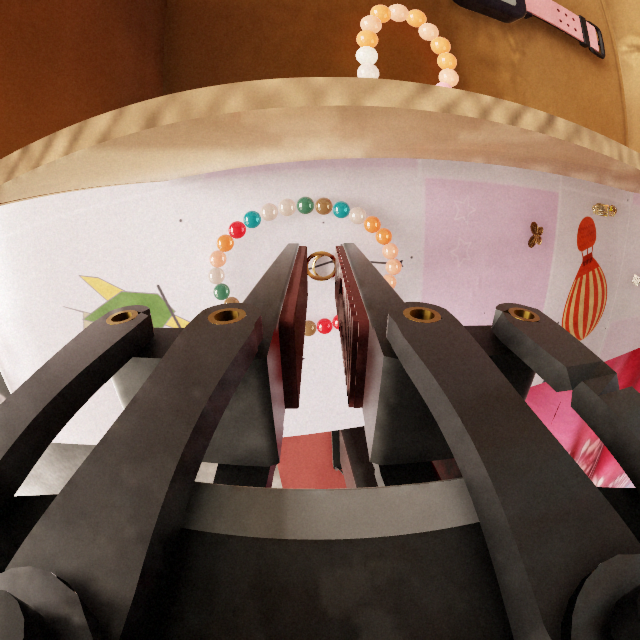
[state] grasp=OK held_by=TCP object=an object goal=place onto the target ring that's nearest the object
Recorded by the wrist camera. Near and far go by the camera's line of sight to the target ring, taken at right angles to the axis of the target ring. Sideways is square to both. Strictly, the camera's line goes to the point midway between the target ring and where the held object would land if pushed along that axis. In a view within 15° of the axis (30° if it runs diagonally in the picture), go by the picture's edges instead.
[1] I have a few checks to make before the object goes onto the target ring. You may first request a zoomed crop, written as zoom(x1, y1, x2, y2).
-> zoom(270, 200, 370, 300)
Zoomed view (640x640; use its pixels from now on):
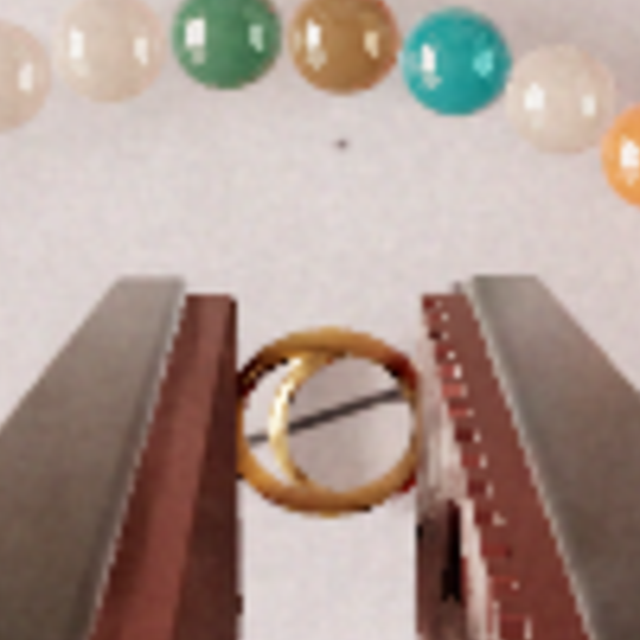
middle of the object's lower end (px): (333, 412)
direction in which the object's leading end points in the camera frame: [-0.01, -0.63, 0.78]
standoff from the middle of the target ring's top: 20.9 mm
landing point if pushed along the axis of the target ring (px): (291, 340)
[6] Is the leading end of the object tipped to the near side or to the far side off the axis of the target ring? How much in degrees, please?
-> Unclear from this view: probably between 22.0 degrees to the near side and 8.0 degrees to the far side. I'd look again from closer, or from another side.
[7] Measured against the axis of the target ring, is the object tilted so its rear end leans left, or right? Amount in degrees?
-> Hard to tell from this view: somewhere between 23.0 degrees left and 7.0 degrees right. A closer look or another angle would help.
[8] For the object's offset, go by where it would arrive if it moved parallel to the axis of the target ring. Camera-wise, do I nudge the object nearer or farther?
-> farther
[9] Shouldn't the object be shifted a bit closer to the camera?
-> No
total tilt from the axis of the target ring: 16.3 degrees
